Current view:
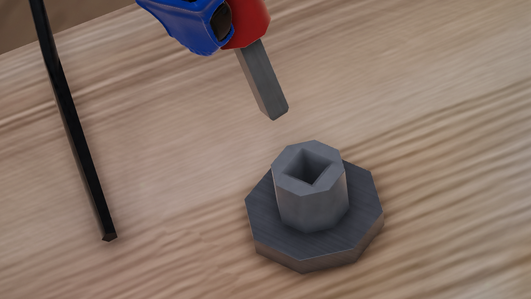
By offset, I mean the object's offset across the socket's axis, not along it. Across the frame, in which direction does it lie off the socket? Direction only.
left
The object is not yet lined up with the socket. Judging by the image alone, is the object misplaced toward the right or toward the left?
Toward the left
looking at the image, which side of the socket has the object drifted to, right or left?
left
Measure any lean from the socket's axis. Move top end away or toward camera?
toward
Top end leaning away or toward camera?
away
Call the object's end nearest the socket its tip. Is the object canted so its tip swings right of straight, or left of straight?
Right
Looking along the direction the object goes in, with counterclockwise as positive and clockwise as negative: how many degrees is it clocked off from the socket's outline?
-23.5°
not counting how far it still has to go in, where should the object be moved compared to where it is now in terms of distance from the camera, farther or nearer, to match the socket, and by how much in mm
nearer, 3 mm
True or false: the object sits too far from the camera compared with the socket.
True
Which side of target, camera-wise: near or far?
Far.
